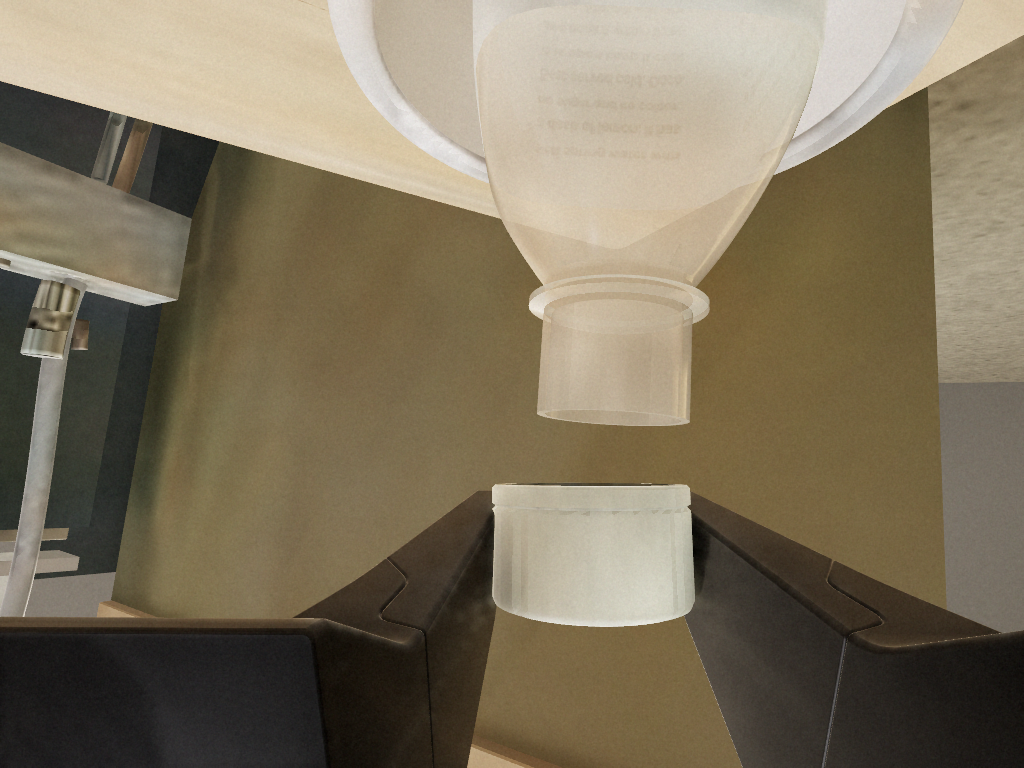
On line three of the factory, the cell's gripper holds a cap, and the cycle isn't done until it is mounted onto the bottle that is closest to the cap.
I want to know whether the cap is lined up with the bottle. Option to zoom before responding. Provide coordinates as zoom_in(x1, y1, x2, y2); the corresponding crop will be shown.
zoom_in(370, 330, 750, 710)
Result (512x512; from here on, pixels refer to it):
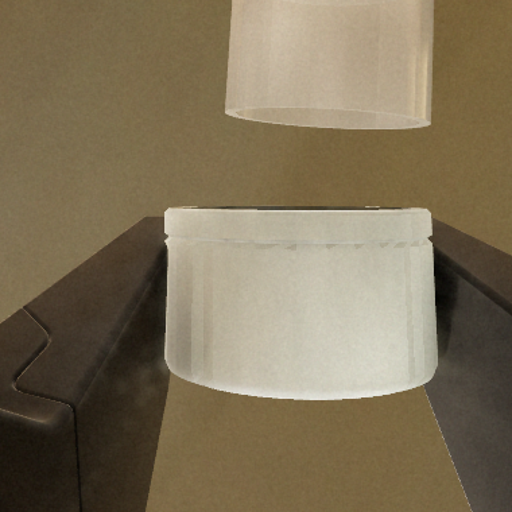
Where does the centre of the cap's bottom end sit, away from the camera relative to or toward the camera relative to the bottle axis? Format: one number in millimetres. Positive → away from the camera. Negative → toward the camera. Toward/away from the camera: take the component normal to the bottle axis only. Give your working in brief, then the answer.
Leading end at (294, 207), bottle at (325, 119)
Gap along the axis ≈ 11.0 mm
Pushed straight on, it lands at (299, 119)
Its miss has a component of 2.0 px away from the camera
Scale that way ≈ 0.83 px/mm
Offset = 2.0 / 0.83 = 2.4 mm
So: 2.4
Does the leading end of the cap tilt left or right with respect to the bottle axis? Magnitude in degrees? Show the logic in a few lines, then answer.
Leading end at (294, 207)
10 mm back along its center line: (296, 290)
If it were straight, that would be at (290, 290)
The difference has a component of 6.0 px right
At about 8.26 px/mm, that's 6.0 / 8.26 = 0.7 mm
Its back end leans asin(0.7 / 10) = 4° that way, so its leading end points left
So: left, 4°
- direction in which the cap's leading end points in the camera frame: [0.00, -0.99, 0.15]
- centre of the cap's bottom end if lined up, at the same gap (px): (321, 210)
